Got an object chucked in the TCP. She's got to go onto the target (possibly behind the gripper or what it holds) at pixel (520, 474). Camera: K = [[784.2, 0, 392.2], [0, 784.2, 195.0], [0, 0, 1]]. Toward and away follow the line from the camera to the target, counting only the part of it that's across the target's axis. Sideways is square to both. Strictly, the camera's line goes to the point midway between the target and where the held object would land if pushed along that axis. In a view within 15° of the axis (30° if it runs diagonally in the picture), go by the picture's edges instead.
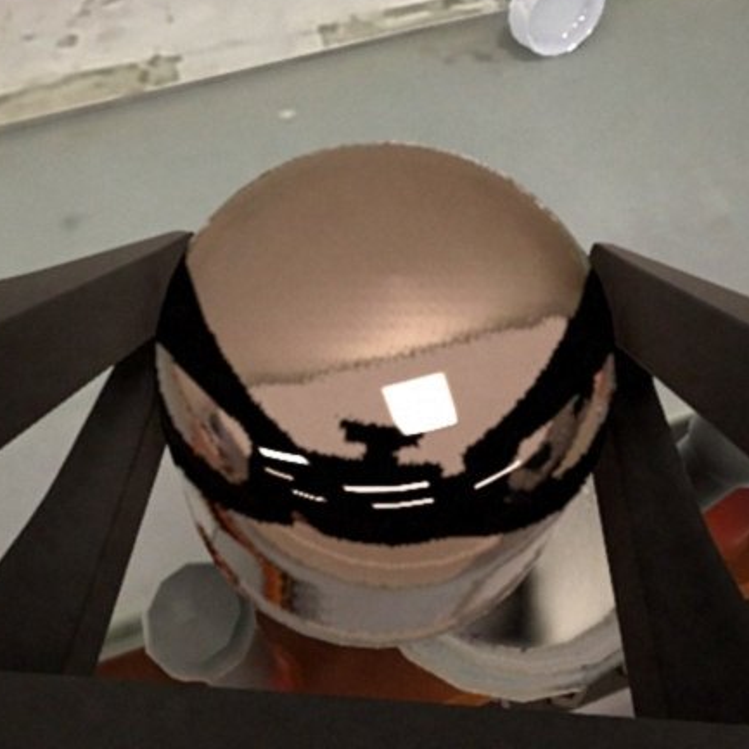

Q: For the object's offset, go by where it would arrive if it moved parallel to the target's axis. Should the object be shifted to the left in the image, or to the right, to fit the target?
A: It should be shifted to the right.
